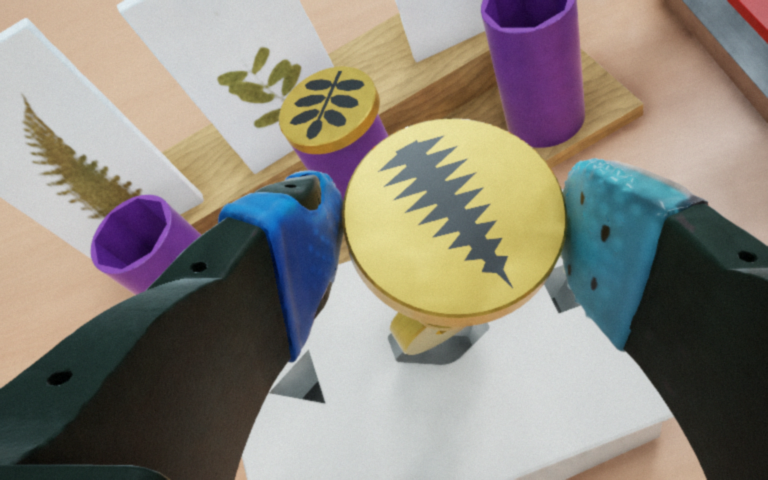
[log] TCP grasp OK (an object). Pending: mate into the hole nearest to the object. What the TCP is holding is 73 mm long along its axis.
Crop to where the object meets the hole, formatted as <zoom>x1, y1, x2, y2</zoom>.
<zoom>330, 140, 590, 400</zoom>
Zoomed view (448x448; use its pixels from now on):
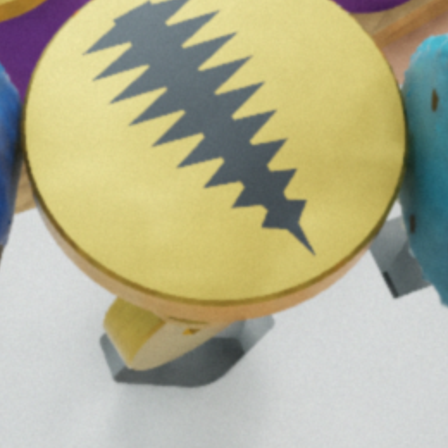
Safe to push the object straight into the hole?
Yes. It's lined up and straight, so guide it straight in.
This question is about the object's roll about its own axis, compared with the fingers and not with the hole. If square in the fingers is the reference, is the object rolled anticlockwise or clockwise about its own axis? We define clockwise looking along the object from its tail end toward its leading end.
Anticlockwise
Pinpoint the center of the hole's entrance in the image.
[187, 331]
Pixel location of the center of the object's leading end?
[188, 324]
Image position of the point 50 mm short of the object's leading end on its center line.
[202, 206]
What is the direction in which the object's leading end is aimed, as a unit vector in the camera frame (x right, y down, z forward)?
[0.05, 0.42, 0.91]
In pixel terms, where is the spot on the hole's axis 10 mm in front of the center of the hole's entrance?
[190, 313]
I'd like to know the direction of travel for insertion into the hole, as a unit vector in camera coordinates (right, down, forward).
[0.03, 0.42, 0.91]
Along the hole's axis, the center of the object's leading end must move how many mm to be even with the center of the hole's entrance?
4.1 mm
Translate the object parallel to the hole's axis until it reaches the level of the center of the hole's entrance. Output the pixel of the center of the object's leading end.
[187, 331]
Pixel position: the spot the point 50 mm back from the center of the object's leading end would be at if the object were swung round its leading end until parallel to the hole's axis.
[209, 205]
